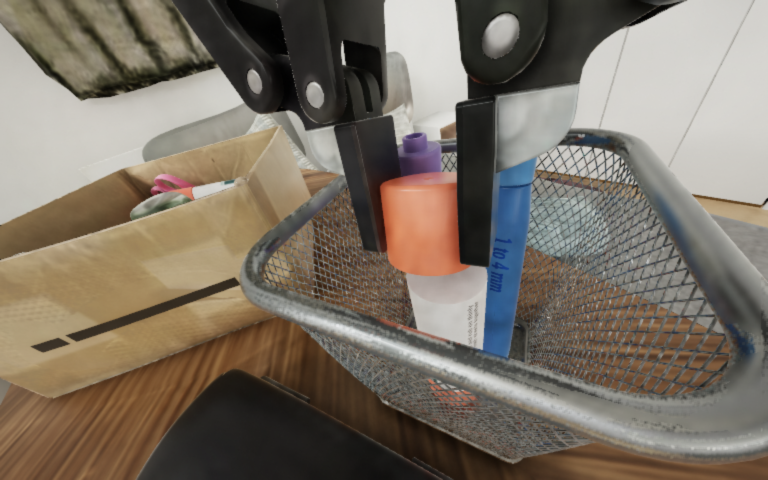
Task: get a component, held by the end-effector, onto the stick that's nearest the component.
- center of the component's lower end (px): [430, 254]
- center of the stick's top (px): [444, 272]
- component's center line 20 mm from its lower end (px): [428, 193]
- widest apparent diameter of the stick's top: 81 px
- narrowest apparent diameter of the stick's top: 57 px
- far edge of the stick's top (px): [441, 247]
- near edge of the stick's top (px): [449, 304]
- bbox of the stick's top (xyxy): [406, 247, 487, 304]
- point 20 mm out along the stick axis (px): [440, 223]
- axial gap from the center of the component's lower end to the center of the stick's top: 7.4 mm
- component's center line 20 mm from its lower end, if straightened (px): [423, 200]
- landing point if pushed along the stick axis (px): [432, 270]
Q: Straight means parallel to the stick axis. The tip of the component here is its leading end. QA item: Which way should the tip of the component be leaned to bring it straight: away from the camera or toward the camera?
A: The tip should be leaned 15° away from the camera.
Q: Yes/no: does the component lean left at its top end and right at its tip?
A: no
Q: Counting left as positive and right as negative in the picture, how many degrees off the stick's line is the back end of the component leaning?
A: -4°
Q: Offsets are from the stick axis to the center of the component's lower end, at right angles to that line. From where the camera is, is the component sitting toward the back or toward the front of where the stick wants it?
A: back
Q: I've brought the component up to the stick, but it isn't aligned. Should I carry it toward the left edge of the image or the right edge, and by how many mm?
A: The right edge, 4.0 mm
